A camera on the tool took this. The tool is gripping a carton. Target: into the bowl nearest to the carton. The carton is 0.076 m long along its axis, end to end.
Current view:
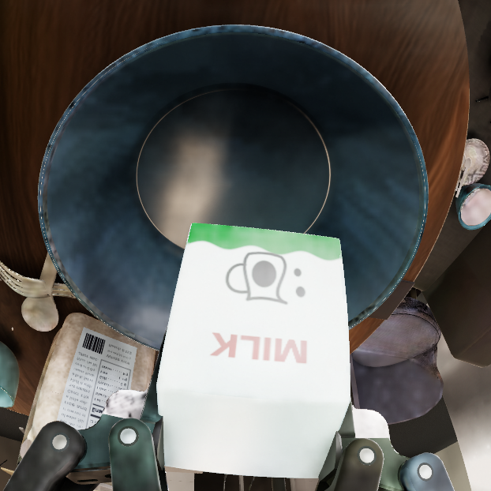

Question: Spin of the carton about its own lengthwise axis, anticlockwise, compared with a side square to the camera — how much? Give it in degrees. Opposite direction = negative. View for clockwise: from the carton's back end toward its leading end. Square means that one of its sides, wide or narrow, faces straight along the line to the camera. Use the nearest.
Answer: -3
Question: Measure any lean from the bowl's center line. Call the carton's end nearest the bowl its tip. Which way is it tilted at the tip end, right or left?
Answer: right
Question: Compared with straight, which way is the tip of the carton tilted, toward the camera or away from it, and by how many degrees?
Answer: Toward the camera, 16°
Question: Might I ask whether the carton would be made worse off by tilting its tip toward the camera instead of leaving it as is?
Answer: Yes
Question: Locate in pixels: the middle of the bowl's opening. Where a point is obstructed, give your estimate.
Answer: (236, 249)
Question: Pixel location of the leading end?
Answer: (260, 269)
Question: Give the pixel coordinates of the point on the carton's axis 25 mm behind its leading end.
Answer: (255, 327)
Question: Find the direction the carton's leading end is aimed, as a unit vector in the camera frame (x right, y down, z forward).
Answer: [0.10, -0.89, 0.44]
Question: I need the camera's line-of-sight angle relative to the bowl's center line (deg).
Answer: 37°
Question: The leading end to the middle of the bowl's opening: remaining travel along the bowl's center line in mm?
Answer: 12.2 mm
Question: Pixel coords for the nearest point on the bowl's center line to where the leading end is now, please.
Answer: (237, 268)
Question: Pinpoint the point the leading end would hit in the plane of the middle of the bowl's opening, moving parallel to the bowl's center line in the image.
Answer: (257, 250)
